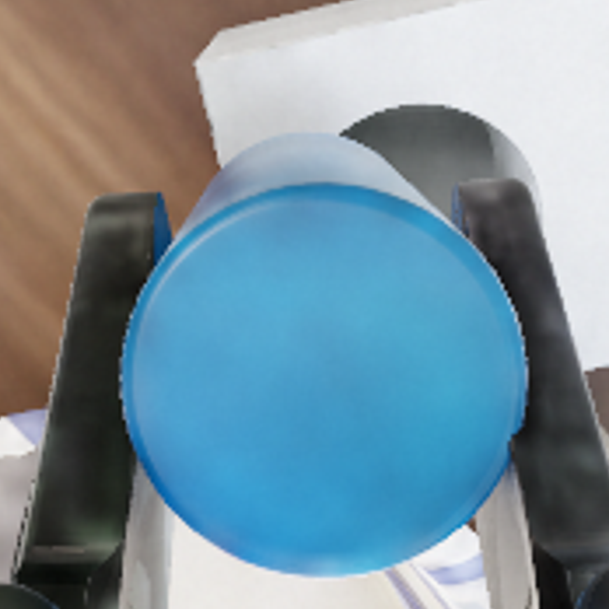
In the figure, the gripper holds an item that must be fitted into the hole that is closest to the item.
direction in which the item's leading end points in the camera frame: [0.02, -0.09, 1.00]
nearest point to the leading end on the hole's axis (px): (423, 234)
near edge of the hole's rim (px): (391, 105)
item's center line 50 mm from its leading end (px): (319, 349)
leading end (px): (306, 243)
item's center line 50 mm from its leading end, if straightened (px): (315, 416)
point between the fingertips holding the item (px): (313, 259)
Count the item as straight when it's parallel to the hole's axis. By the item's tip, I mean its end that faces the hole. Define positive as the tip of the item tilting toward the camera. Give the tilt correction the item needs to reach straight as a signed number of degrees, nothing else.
6
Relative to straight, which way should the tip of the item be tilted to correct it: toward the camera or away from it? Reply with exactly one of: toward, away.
toward
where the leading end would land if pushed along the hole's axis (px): (306, 233)
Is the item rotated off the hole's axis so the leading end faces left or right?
left
